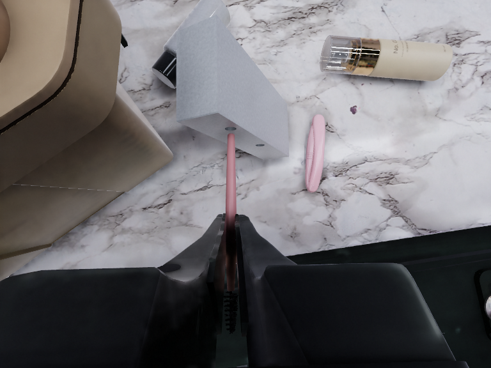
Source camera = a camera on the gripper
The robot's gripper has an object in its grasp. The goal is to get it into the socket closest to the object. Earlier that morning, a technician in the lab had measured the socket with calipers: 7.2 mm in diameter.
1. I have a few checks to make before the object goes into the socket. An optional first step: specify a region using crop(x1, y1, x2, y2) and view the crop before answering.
crop(190, 100, 290, 200)
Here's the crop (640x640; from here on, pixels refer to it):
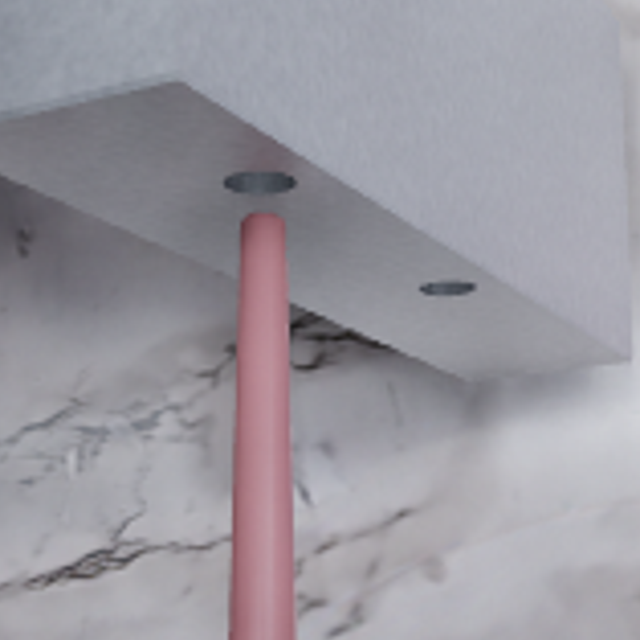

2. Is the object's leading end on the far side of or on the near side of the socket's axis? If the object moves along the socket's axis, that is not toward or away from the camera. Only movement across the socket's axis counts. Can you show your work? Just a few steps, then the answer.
Leading end at (263, 217), socket at (259, 183)
Gap along the axis ≈ 1.5 mm
Pushed straight in, it lands at (263, 203)
Its miss has a component of 20.2 px to the far side
Scale that way ≈ 3.21 px/mm
Offset = 20.2 / 3.21 = 6.3 mm
Answer: far side

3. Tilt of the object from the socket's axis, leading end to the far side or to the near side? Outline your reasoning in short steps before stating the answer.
If it were straight, the object would be seen about 73° from end-on
It's seen about 68° from end-on
Its rear end leans 73 - 68 = 5° to the near side, so its leading end points to the far side
Answer: far side
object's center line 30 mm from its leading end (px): (262, 509)
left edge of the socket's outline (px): (222, 183)
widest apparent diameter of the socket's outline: 74 px
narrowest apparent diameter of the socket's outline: 24 px
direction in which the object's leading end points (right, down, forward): [-0.01, -0.98, 0.18]
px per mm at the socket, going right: 10.3
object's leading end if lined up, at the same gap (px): (259, 197)
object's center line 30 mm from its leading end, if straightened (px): (269, 512)
